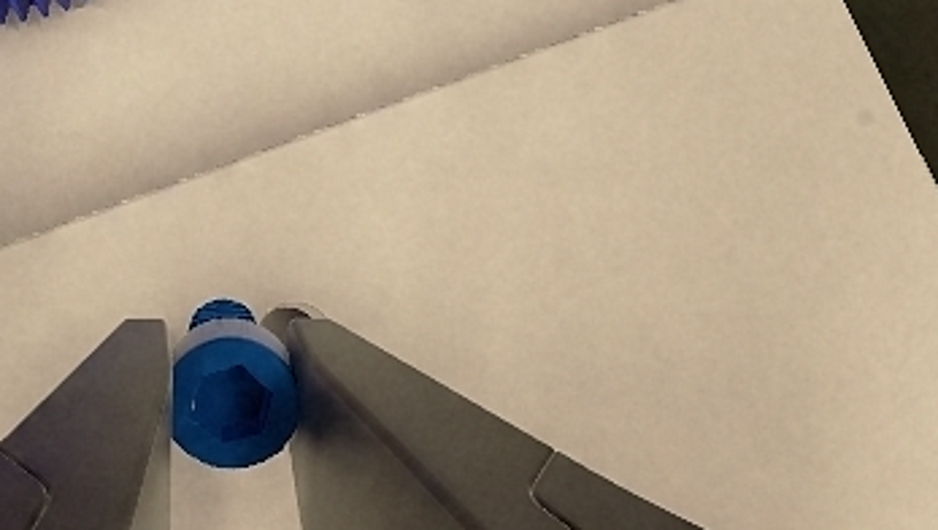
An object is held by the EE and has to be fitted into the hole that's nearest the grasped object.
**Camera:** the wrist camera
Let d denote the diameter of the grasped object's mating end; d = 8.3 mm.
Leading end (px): (223, 332)
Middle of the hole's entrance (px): (294, 340)
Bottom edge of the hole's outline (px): (296, 379)
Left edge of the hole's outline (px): (255, 340)
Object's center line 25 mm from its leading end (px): (231, 395)
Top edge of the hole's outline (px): (293, 302)
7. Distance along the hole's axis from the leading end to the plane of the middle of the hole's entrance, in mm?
Can't tell exactly from nearly end-on: probably 0 to 12 mm. A look from the side would settle it.
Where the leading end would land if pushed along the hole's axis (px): (222, 332)
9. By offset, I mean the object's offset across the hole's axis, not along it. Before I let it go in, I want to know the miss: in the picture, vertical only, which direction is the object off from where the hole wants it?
Up
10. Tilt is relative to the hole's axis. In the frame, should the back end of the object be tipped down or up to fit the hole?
up
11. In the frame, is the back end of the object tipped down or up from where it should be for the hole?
down
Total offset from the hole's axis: 8.6 mm
